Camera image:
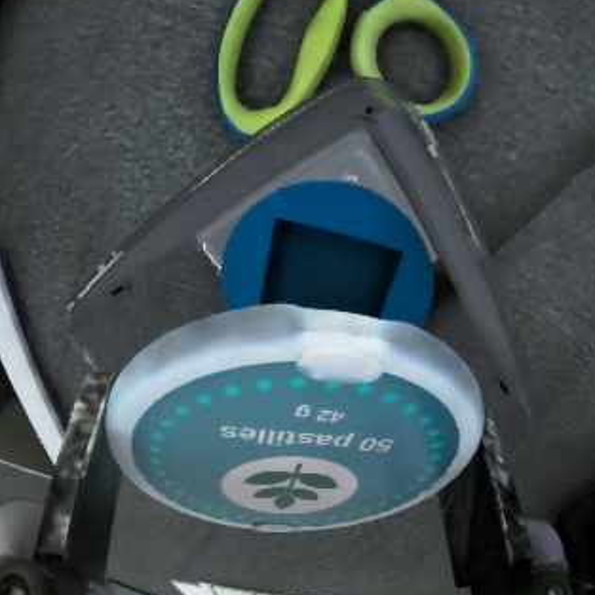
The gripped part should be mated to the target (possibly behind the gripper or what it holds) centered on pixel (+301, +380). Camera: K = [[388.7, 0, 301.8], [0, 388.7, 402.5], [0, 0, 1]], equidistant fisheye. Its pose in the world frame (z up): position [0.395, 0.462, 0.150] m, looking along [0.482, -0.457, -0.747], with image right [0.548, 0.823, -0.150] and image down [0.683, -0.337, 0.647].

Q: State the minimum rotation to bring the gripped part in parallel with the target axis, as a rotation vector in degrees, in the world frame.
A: [2, -16, 0]

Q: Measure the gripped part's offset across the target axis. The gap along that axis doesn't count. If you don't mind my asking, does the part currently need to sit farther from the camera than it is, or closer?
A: closer

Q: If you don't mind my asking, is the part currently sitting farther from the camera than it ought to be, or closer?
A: farther

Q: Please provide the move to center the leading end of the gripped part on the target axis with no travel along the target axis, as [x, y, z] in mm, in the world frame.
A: [-5.0, 1.5, 0.0]

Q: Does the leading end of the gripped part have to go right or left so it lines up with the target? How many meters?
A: 0.0024 m left

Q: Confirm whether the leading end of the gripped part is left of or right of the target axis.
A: right

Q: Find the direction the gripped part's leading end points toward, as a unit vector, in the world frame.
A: [-0.27, -0.03, -0.96]

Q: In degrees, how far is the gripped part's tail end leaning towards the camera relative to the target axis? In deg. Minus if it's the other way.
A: -10

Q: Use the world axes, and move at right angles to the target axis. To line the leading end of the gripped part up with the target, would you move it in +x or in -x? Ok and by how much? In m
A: 0.0050 m -x
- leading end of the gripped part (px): (295, 451)
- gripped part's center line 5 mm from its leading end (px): (296, 472)
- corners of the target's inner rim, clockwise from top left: (60, 321), (379, 71), (539, 444), (265, 522)
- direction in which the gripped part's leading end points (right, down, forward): [-0.03, -0.80, 0.60]
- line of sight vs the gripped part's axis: 60 deg
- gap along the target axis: 0.0179 m
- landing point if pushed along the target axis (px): (307, 397)
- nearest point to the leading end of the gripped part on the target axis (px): (287, 433)
